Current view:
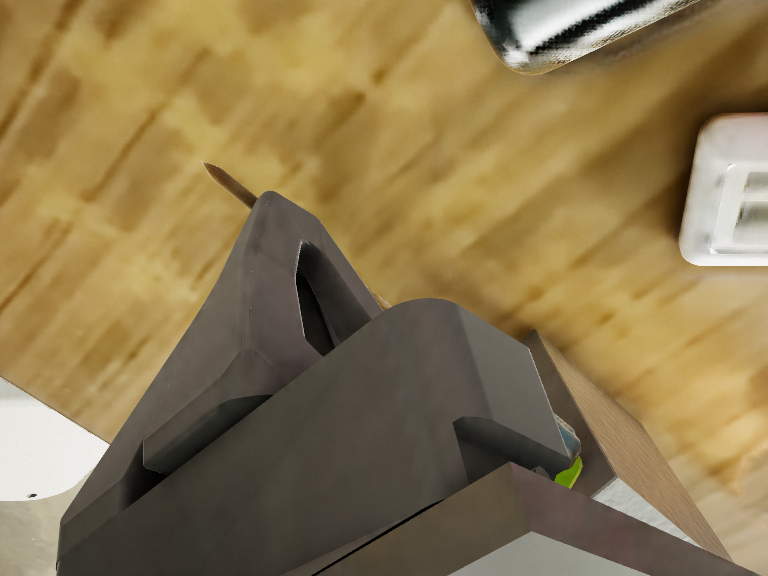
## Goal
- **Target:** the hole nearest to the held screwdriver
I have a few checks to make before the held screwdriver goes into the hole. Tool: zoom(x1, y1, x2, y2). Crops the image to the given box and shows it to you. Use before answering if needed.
zoom(480, 380, 640, 540)
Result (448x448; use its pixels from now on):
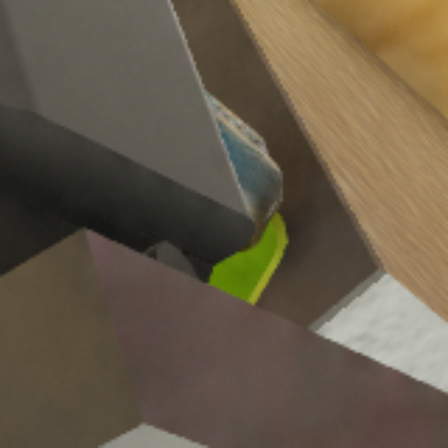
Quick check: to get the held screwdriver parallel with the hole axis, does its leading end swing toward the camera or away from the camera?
toward
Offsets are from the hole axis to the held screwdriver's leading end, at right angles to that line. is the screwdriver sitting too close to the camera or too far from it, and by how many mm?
too close to the camera, 1.0 mm
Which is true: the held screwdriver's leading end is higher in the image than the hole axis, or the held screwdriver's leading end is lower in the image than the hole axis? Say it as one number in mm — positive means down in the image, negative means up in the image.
-6.7
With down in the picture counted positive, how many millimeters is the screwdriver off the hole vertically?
-6.7 mm
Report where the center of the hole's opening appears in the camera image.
(193, 270)
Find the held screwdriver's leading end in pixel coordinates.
(240, 214)
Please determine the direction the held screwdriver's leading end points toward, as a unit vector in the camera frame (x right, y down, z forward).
[0.71, 0.58, 0.41]
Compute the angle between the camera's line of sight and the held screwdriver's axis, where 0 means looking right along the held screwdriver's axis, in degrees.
49
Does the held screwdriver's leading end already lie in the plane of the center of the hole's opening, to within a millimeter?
yes
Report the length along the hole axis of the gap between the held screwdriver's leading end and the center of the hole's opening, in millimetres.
0.6
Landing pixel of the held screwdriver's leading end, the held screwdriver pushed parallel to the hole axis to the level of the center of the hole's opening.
(244, 217)
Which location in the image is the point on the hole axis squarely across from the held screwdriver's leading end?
(189, 267)
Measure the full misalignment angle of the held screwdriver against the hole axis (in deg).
4
